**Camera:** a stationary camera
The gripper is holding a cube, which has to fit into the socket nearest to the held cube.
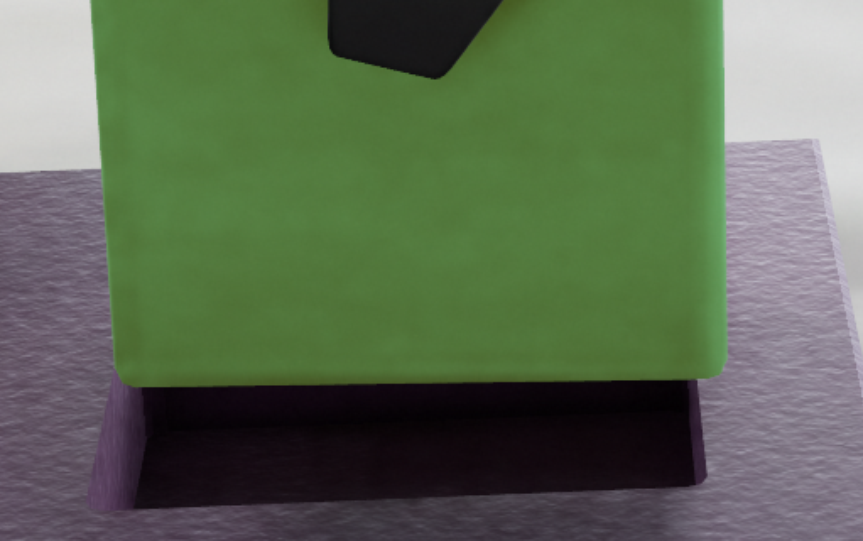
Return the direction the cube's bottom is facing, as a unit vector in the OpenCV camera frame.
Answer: [0.03, 0.94, 0.35]

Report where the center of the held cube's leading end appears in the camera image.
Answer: [434, 277]

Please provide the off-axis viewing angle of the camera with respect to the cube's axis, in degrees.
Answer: 68

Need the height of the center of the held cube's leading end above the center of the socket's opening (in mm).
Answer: 10

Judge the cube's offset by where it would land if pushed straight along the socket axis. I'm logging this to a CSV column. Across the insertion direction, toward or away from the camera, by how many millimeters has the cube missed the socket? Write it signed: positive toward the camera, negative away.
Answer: -1

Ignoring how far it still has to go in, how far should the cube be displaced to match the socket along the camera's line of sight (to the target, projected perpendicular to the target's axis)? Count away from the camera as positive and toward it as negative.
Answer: -1 mm

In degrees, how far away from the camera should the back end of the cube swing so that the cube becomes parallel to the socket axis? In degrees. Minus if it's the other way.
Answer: -1

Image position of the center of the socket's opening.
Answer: [402, 372]

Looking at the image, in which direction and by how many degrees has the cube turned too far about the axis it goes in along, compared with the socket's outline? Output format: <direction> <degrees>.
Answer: clockwise 2

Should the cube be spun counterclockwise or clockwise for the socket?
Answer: Counterclockwise

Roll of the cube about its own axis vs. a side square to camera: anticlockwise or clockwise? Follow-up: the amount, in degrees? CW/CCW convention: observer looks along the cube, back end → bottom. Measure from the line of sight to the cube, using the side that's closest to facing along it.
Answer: 4° clockwise

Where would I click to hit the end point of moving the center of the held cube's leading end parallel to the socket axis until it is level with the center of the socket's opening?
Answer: [439, 365]

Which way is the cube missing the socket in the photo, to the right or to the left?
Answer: It's missing it to the right.

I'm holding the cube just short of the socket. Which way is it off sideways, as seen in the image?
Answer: Right.
